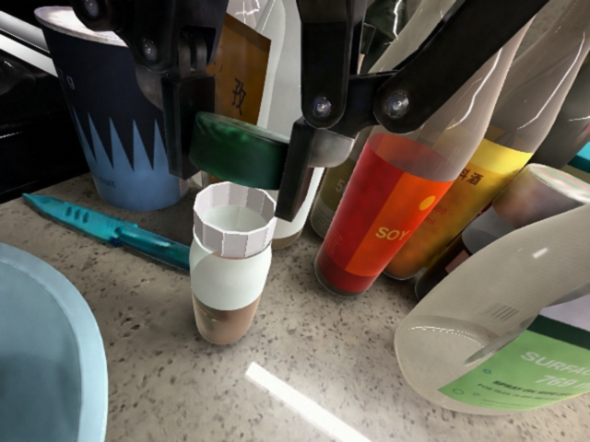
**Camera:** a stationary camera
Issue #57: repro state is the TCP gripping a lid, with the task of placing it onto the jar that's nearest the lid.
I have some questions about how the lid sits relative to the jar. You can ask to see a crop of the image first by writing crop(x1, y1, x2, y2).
crop(140, 100, 330, 290)
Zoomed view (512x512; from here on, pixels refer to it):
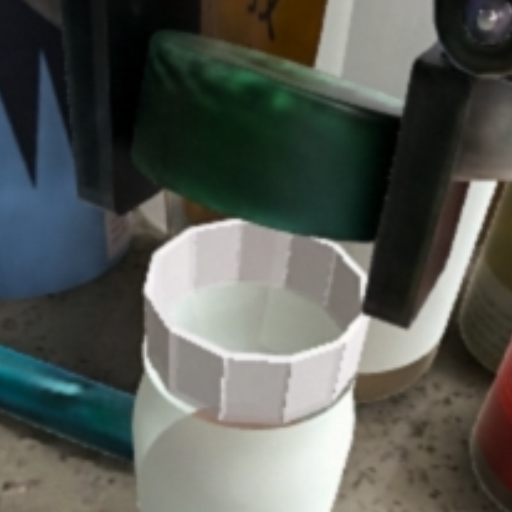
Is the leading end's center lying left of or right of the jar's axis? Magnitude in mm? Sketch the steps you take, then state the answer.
Leading end at [276, 191], jar at [263, 282]
Gap along the axis ≈ 15.2 mm
Pushed straight on, it lands at [267, 268]
Its miss has a component of 2.2 px right
Scale that way ≈ 6.21 px/mm
Offset = 2.2 / 6.21 = 0.4 mm
Answer: right, 0.4 mm
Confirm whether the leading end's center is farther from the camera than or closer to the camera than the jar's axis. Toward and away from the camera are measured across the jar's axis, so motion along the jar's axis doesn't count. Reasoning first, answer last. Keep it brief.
Leading end at [276, 191], jar at [263, 282]
Gap along the axis ≈ 15.2 mm
Pushed straight on, it lands at [267, 268]
Its miss has a component of 14.3 px farther from the camera
Scale that way ≈ 3.82 px/mm
Offset = 14.3 / 3.82 = 3.7 mm
Answer: farther
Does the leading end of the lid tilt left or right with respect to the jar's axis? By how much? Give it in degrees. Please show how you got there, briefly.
Leading end at [276, 191]
10 mm back along its center line: [291, 126]
If it were straight, that would be at [283, 131]
The difference has a component of 8.1 px right
At about 7.06 px/mm, that's 8.1 / 7.06 = 1.1 mm
Its top leans asin(1.1 / 10) = 6° that way, so its leading end points left
Answer: left, 6°
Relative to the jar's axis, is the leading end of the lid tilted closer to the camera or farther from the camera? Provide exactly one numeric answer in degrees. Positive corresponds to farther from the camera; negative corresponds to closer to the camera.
-18
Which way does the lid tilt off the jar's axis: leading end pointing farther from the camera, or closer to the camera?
closer
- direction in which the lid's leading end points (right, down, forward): [-0.30, 0.88, 0.36]
